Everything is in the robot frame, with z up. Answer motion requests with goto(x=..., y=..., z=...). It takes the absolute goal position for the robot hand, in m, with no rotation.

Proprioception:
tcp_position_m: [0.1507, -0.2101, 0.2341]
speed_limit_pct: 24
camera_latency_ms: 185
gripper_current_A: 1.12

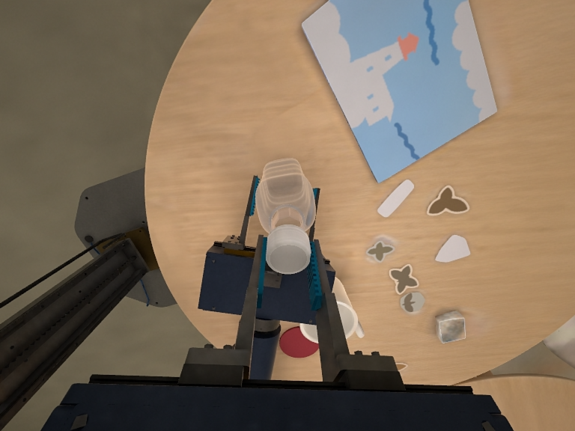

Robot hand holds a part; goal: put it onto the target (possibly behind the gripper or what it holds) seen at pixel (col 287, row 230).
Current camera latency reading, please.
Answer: 185 ms

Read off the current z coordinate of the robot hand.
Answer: 0.2341 m
